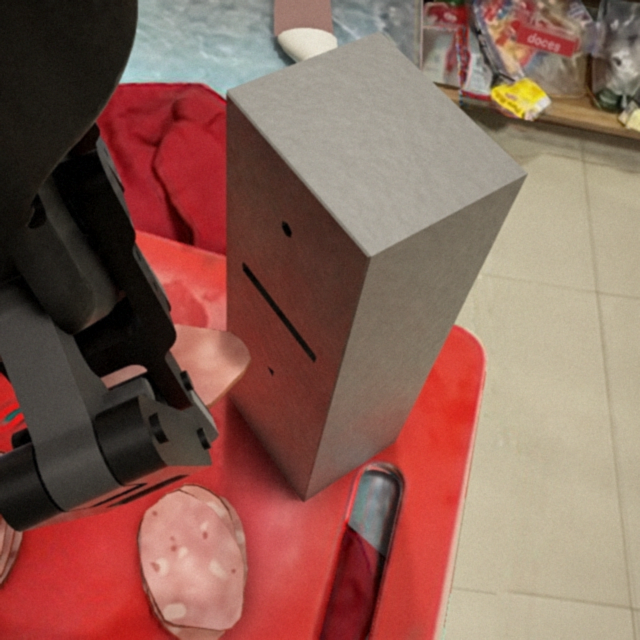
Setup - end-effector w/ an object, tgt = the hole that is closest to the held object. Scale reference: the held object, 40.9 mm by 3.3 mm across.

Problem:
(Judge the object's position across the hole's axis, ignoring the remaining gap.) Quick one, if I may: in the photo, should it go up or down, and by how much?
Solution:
Up, 5.1 mm
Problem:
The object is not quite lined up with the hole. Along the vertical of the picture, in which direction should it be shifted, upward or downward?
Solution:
Upward
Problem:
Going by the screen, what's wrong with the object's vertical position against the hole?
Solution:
It's low
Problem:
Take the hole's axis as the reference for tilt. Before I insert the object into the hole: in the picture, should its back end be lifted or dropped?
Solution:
Dropped
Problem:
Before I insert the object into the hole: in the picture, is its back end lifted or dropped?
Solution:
Lifted
